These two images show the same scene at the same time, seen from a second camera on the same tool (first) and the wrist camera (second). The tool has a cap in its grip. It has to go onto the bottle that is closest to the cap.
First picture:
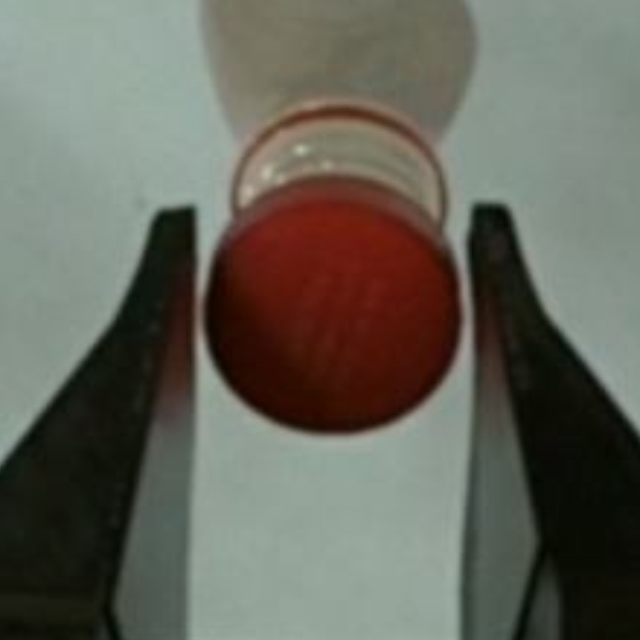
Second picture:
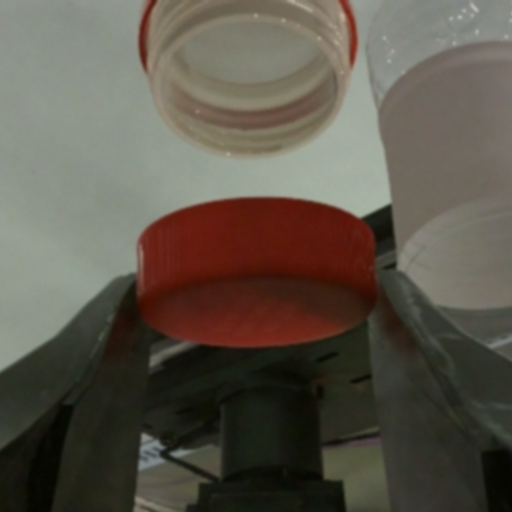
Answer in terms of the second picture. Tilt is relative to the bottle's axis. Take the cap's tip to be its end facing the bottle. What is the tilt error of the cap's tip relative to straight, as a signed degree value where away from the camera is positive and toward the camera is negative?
-13°
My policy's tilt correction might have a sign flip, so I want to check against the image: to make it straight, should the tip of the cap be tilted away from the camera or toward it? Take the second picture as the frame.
The tip should be tilted away from the camera.
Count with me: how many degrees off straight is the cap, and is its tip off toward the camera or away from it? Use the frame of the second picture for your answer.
13 degrees, toward the camera.
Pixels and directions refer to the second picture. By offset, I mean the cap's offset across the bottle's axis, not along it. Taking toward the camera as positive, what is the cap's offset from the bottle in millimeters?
-10 mm
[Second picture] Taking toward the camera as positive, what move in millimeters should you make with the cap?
10 mm
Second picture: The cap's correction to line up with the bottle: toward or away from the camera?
Toward
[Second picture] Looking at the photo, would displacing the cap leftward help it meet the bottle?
Yes
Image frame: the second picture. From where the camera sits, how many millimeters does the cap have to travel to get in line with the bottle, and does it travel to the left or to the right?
1 mm, to the left
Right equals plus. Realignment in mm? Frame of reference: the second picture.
-1 mm
